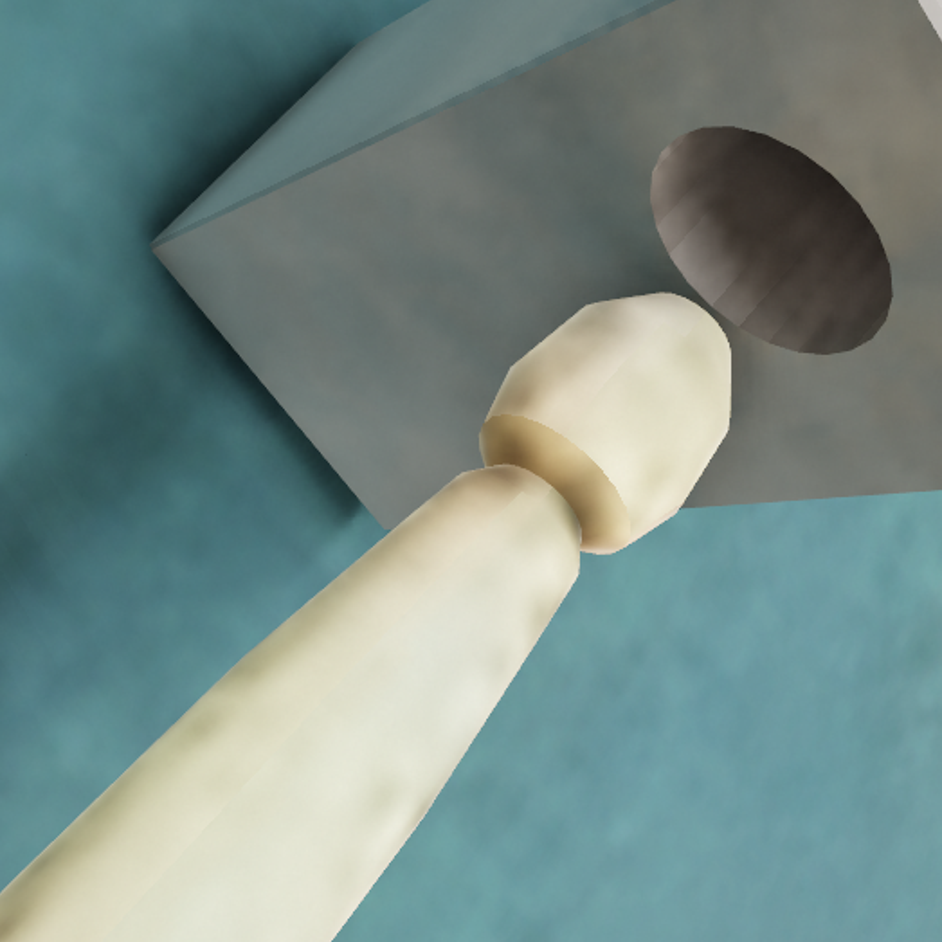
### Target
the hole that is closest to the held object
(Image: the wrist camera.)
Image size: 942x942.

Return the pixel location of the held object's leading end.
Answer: [700, 318]

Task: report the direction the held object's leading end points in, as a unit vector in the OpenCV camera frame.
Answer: [0.63, -0.72, 0.30]

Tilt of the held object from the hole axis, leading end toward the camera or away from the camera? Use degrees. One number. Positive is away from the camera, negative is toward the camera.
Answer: 0.6

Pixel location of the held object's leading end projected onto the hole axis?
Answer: [756, 257]

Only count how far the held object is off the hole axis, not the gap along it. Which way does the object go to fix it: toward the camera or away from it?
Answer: Toward the camera, 8.7 mm.

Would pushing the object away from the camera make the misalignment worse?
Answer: Yes

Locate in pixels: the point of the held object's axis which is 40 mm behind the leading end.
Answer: [307, 765]

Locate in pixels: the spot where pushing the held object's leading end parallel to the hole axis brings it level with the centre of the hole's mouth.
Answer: [709, 307]

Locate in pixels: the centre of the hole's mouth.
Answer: [766, 245]

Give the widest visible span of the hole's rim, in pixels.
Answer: 281 px

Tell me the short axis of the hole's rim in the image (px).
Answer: 178 px
